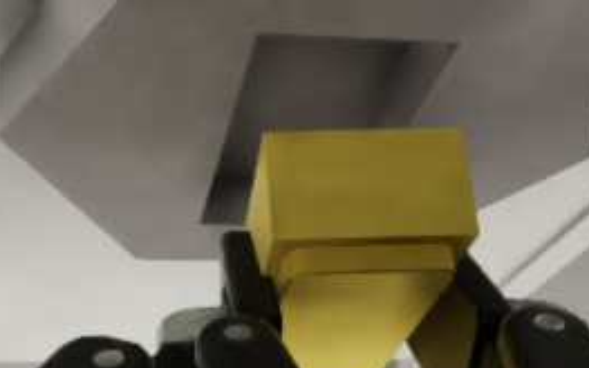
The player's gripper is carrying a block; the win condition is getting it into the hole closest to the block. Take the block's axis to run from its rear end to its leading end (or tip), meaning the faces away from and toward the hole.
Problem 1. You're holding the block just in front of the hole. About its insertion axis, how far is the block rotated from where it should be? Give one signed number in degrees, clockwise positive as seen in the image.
-6°
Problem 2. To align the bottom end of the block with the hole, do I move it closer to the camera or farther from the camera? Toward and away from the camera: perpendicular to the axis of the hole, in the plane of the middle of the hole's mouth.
farther
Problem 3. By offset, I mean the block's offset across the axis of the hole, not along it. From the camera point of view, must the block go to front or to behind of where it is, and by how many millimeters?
To behind, 6 mm
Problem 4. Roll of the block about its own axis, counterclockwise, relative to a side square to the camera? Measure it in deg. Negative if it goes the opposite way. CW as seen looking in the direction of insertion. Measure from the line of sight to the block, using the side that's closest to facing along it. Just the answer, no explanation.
-13
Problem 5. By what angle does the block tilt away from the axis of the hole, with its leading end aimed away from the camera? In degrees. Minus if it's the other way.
1
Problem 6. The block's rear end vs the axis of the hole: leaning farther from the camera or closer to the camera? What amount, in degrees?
closer, 1°
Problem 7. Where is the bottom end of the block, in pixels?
(326, 225)
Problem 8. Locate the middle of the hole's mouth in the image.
(307, 149)
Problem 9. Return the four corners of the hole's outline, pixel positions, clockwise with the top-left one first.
(256, 32), (460, 42), (342, 227), (199, 224)
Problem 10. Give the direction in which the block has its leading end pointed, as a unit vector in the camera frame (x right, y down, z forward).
[-0.03, -0.94, 0.33]
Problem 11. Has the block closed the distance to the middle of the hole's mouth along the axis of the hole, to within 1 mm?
no
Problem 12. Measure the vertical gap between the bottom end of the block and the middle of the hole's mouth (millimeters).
21 mm
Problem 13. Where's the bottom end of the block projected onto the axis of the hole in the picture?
(316, 239)
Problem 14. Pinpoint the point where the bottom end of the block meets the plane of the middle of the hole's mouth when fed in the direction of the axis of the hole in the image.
(316, 133)
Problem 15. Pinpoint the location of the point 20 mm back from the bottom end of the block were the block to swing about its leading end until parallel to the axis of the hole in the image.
(335, 321)
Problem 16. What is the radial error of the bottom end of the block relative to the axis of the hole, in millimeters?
6 mm
